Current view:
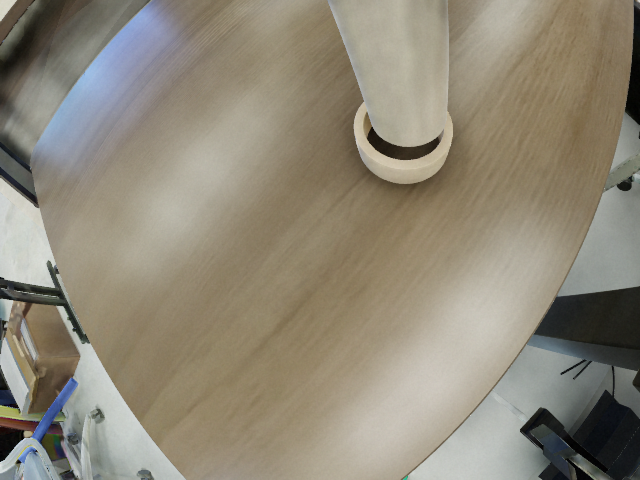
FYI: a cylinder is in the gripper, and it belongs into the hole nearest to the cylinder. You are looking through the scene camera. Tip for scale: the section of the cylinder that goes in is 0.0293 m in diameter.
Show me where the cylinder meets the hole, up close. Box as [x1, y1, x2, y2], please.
[280, 0, 540, 260]
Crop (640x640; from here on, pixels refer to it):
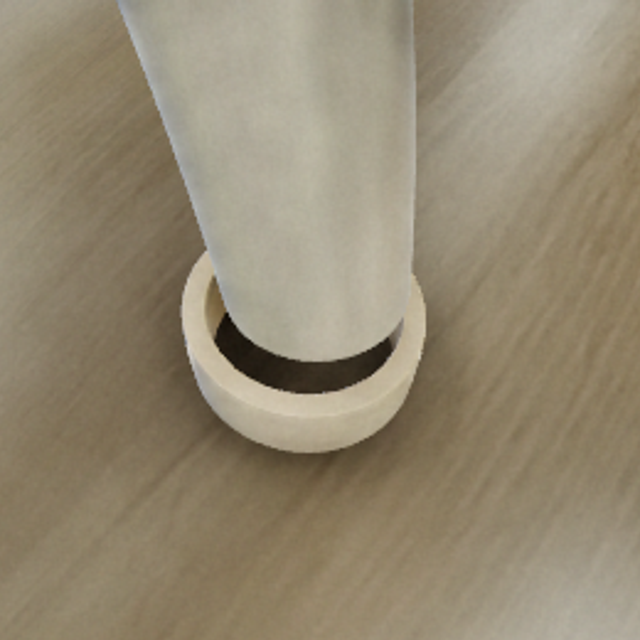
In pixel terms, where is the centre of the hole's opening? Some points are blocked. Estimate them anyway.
[304, 305]
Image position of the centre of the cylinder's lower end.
[316, 284]
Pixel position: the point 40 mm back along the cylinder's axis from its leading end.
[286, 80]
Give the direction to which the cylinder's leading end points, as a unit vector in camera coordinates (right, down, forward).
[0.31, 0.24, 0.92]
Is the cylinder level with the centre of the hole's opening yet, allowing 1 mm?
no
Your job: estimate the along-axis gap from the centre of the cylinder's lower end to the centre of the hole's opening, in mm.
6 mm
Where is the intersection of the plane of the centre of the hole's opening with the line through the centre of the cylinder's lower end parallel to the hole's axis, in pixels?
[315, 306]
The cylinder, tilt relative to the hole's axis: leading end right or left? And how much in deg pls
right, 5°
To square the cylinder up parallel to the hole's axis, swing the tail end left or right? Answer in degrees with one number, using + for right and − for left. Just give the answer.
5
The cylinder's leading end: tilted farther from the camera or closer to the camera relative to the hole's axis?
closer
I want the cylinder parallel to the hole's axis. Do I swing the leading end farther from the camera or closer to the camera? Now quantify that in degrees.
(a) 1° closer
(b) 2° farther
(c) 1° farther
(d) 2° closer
b
